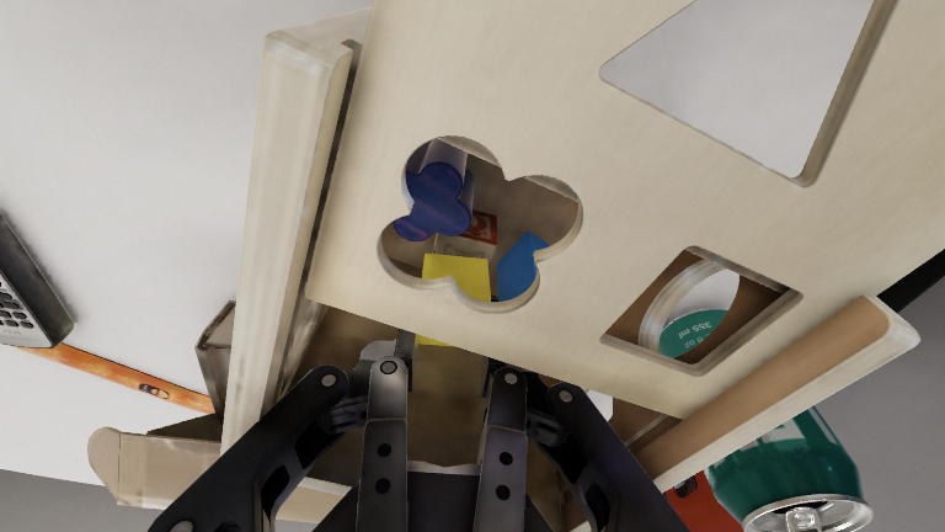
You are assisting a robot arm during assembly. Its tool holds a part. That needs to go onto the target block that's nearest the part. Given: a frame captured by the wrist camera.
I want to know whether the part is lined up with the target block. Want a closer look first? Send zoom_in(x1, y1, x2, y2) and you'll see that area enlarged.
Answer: zoom_in(400, 220, 530, 350)
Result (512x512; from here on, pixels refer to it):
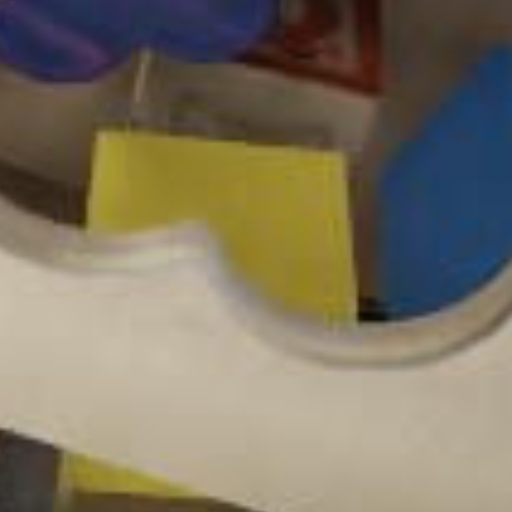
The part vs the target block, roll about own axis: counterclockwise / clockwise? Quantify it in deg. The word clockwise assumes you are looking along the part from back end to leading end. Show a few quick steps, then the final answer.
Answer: Across its leading end, its midline runs from x=89, y=221 to x=325, y=243
Matched to the target block, that would run from x=91, y=211 to x=322, y=253
So it's rolled about 7° counterclockwise
=> 7 degrees counterclockwise
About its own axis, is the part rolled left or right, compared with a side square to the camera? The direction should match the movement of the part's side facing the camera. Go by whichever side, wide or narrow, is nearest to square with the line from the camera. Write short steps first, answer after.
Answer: Across its leading end, its midline runs from x=89, y=221 to x=325, y=243
Square to the camera, that would run from x=89, y=230 to x=326, y=235
So it's rolled about 5° right
=> Right
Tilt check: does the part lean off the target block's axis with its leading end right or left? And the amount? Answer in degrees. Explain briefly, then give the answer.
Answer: Leading end at x=208, y=232
10 mm back along its center line: x=207, y=288
If it were straight, that would be at x=202, y=284
The difference has a component of 5.1 px right
At about 8.27 px/mm, that's 5.1 / 8.27 = 0.6 mm
Its back end leans asin(0.6 / 10) = 3° that way, so its leading end points left
=> 3 degrees left
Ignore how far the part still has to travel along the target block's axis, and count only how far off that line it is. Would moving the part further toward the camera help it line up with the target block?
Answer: Yes
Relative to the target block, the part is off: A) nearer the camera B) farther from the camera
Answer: B
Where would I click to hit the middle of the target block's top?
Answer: x=240, y=164
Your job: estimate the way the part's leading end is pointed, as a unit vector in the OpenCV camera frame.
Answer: [-0.02, -0.64, 0.77]
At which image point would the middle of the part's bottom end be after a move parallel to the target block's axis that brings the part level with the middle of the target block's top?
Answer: x=213, y=186
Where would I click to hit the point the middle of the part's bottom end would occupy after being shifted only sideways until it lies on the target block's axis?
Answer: x=236, y=210
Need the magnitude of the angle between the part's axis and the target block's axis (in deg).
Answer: 4
